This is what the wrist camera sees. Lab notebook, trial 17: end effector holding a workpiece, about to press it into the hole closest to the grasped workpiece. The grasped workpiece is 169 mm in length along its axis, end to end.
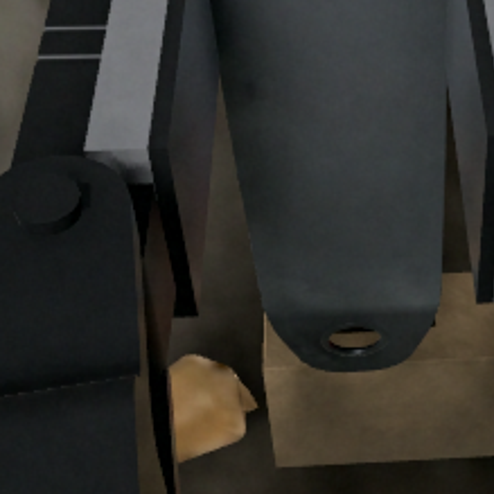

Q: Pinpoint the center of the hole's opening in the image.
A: x=369, y=327
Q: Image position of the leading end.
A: x=357, y=369
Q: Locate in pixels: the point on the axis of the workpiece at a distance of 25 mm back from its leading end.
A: x=351, y=290
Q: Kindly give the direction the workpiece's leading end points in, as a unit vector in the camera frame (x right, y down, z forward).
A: [-0.01, 0.59, 0.81]
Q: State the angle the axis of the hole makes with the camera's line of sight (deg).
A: 37
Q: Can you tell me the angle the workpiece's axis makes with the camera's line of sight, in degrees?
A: 27
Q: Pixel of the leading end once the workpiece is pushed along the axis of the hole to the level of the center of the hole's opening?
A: x=358, y=388
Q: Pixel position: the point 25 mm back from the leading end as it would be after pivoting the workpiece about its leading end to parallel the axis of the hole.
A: x=352, y=269
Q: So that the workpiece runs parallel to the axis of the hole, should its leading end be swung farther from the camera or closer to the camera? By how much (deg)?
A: 9° closer
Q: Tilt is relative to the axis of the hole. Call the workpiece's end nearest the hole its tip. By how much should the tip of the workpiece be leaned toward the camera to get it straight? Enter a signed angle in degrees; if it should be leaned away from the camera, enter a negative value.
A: 9°
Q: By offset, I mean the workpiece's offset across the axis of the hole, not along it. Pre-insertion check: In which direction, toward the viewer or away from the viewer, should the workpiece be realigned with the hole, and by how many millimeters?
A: Away from the viewer, 12.4 mm
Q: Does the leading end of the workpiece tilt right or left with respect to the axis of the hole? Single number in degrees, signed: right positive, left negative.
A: 1
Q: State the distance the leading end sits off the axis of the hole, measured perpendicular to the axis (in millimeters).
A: 12.6
